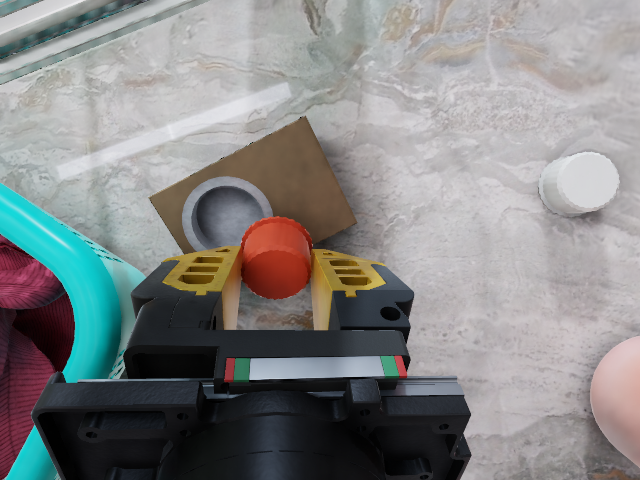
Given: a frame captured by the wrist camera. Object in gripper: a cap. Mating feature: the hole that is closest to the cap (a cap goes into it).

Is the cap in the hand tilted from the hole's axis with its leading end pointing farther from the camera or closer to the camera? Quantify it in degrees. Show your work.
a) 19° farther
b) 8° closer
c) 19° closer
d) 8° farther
If it were straight, the cap would be seen about 17° from end-on
It's seen about 36° from end-on
Its tail end leans 36 - 17 = 19° farther from the camera, so its leading end points closer to the camera
Final answer: c
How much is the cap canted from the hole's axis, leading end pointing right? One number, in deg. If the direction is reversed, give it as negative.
-5
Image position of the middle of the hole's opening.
(228, 221)
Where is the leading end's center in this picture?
(276, 246)
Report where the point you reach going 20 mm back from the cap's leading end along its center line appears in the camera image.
(276, 274)
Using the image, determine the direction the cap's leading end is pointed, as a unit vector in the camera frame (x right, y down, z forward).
[-0.07, -0.57, 0.82]
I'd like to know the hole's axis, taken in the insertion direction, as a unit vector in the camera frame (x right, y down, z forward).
[-0.08, -0.28, 0.96]
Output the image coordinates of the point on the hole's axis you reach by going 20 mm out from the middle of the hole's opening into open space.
(222, 232)
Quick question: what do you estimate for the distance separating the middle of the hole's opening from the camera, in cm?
21.5 cm
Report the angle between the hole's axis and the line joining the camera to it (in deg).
16°
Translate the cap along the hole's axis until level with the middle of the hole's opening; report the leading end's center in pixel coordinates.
(277, 236)
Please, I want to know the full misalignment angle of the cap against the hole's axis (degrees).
18°
